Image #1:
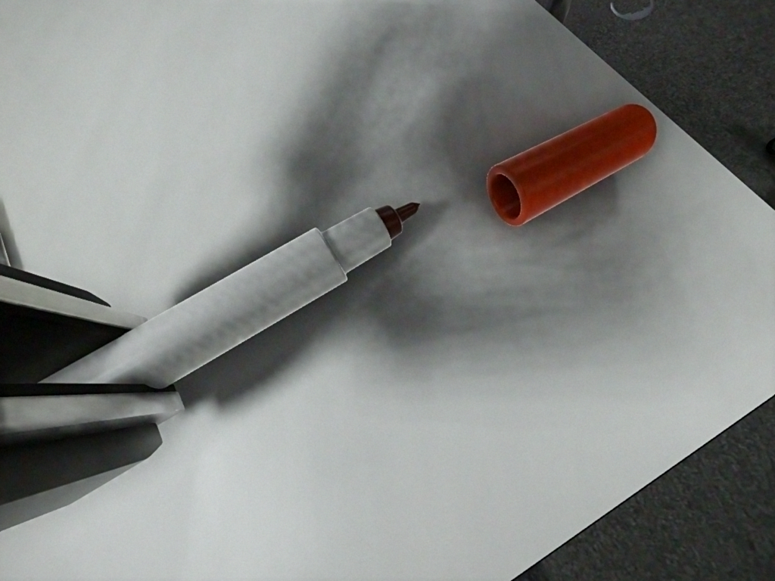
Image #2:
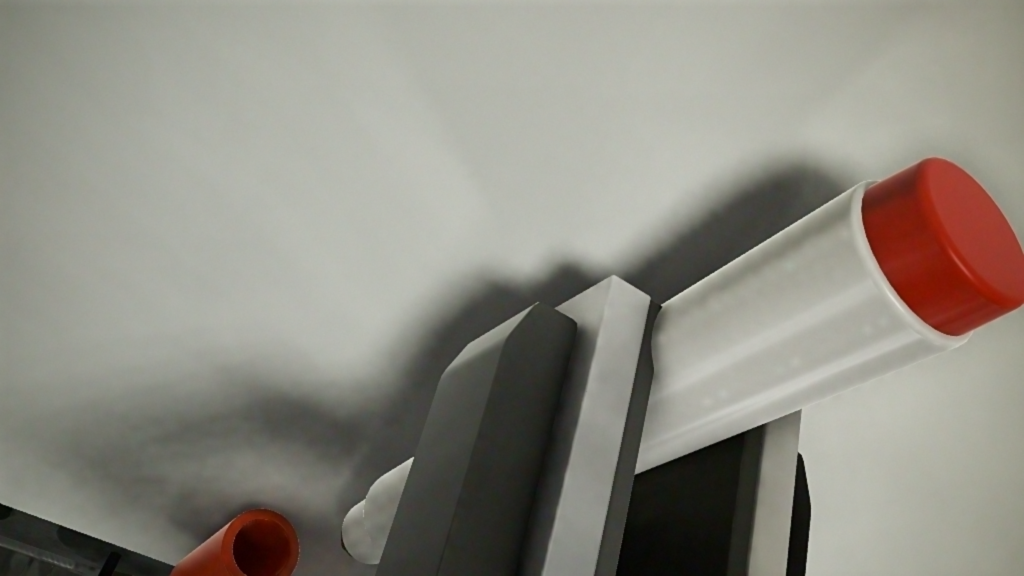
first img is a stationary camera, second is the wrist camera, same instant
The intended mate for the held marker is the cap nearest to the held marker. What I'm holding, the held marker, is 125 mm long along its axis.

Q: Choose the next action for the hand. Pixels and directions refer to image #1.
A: Swing the held marker's back end 3° up in the image and 6° farther from the camera, pivoting on its leading end. Shift the held marker 8.3 mm down in the image and 2.5 mm closer to the camera. Then guide it straight in.
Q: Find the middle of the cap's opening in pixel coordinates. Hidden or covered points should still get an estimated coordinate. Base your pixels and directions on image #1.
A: (504, 197)
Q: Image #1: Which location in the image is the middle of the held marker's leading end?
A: (420, 203)
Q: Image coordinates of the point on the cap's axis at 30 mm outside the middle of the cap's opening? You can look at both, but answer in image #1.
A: (399, 251)
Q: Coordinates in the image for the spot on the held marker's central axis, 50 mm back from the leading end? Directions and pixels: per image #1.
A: (245, 303)
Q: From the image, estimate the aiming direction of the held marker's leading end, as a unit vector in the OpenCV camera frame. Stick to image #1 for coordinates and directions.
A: [0.85, -0.51, 0.11]
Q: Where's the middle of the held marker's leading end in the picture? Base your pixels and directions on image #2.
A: (344, 545)
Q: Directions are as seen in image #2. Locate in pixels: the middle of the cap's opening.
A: (262, 548)
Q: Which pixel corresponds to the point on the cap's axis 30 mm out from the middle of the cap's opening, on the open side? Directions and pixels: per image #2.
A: (332, 508)
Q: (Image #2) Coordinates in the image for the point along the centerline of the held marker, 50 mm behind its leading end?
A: (476, 479)
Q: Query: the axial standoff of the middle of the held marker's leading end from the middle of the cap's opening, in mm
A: 19.4 mm
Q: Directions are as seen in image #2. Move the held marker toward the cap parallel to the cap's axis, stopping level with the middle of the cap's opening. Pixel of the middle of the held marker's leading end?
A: (298, 568)
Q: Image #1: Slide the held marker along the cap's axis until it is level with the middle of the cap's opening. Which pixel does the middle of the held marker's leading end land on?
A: (487, 169)
